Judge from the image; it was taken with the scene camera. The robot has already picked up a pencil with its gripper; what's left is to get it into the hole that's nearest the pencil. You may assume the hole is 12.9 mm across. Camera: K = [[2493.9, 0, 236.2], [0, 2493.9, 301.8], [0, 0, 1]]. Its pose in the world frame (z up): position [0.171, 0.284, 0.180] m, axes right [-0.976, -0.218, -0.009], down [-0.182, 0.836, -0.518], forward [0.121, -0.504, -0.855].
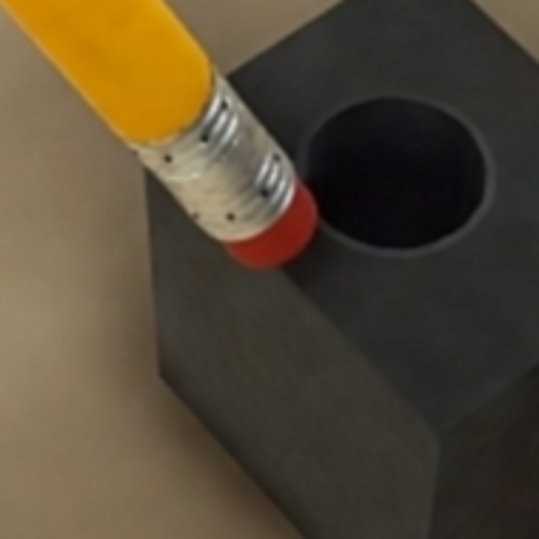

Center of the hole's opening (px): [395, 172]
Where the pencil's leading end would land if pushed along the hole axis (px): [274, 253]

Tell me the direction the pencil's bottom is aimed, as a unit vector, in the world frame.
[-0.42, -0.08, -0.90]

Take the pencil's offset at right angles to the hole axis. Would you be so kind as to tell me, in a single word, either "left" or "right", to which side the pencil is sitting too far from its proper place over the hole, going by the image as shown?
left

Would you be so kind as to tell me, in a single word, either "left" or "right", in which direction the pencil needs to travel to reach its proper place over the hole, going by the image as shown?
right

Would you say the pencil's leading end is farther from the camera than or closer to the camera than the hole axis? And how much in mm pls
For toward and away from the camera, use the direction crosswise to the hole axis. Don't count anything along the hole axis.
Closer, 7 mm

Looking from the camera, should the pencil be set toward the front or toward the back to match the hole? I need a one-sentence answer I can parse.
It should be set toward the back.
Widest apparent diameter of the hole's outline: 184 px
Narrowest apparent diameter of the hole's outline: 151 px

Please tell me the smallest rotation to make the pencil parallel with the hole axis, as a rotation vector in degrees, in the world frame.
[5, -25, 0]
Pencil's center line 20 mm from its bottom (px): [136, 64]
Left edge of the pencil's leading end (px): [230, 237]

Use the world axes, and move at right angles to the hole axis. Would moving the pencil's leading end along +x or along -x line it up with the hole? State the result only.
-x

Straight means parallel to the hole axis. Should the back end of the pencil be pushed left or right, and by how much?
Right, 25°

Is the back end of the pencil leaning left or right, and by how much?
Left, 25°
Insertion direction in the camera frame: [0.01, 0.52, 0.86]
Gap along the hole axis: 3 mm
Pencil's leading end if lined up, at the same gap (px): [397, 146]
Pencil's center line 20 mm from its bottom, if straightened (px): [276, 49]
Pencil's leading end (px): [275, 228]

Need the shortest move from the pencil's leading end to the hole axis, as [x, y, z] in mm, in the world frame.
[-6.8, -8.4, 0.0]
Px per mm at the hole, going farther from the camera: 11.8
